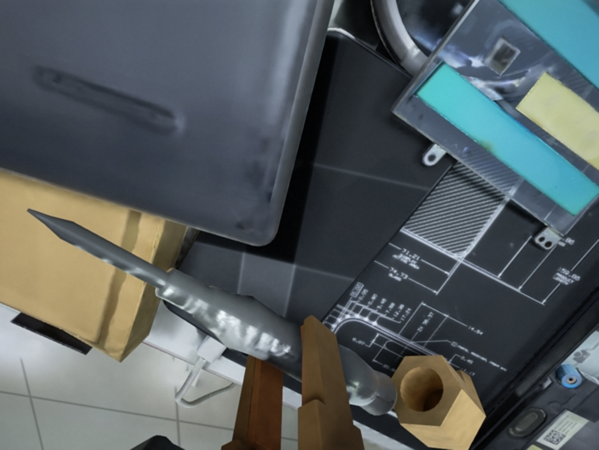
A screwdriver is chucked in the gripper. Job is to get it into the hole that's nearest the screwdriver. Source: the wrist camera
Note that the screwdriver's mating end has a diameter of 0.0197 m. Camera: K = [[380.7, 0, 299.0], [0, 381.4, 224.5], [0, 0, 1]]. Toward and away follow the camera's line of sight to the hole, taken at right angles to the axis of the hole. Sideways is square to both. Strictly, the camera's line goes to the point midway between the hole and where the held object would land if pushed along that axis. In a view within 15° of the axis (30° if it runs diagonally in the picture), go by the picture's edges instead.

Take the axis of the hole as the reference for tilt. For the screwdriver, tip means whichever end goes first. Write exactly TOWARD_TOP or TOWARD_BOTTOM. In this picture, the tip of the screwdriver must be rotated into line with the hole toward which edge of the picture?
TOWARD_BOTTOM
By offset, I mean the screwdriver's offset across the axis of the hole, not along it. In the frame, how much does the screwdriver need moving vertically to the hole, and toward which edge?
15 mm, toward the top edge
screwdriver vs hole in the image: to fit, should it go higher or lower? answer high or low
high
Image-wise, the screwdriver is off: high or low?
Low
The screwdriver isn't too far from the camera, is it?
Yes, it is.
